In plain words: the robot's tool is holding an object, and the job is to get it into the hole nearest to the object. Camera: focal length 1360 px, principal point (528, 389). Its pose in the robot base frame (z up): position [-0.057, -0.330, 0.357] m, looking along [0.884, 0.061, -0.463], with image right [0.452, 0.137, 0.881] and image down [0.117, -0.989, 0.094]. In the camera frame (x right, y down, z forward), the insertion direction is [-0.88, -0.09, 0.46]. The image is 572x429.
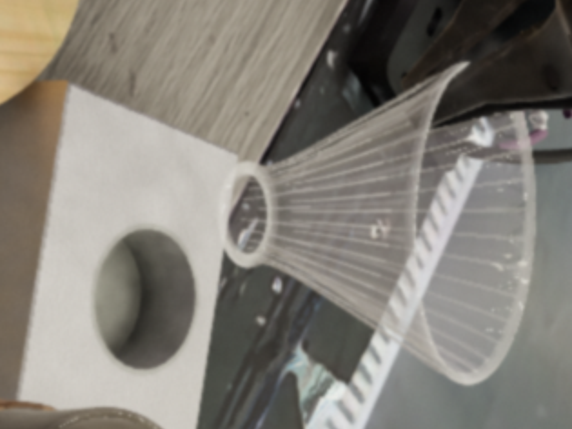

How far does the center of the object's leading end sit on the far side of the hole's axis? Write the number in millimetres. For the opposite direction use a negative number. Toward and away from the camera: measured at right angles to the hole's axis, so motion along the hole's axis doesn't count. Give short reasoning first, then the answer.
Leading end at (244, 214), hole at (147, 299)
Gap along the axis ≈ 30.5 mm
Pushed straight in, it lands at (171, 211)
Its miss has a component of 20.8 px away from the camera
Scale that way ≈ 2.17 px/mm
Offset = 20.8 / 2.17 = 9.6 mm
Answer: +9.6
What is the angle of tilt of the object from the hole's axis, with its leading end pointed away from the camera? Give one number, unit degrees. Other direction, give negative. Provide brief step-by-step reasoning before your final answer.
If it were straight, the object would be seen about 50° from end-on
It's seen about 58° from end-on
Its rear end leans 58 - 50 = 8° away from the camera, so its leading end points toward the camera
Answer: -8
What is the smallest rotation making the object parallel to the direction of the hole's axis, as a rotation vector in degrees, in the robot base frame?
[2, -8, 0]
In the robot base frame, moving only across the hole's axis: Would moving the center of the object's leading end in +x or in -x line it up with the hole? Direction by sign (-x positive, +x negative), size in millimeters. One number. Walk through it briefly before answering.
Move down in the image ≈ 29.2 mm, along [0.16, -0.99, 0.00]
Move away from the camera ≈ -9.6 mm, along [0.99, 0.16, 0.00]
x: 29.2 × 0.16 + -9.6 × 0.99 = -4.8 mm
Answer: +4.8
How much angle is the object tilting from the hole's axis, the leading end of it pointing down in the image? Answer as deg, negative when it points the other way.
+1
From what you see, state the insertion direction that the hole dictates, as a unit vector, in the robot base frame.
[0.00, 0.00, -1.00]
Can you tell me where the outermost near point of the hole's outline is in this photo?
(94, 298)
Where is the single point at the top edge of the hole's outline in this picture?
(150, 228)
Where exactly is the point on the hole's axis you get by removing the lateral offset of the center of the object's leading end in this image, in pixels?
(220, 305)
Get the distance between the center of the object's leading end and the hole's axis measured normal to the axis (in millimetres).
30.7 mm
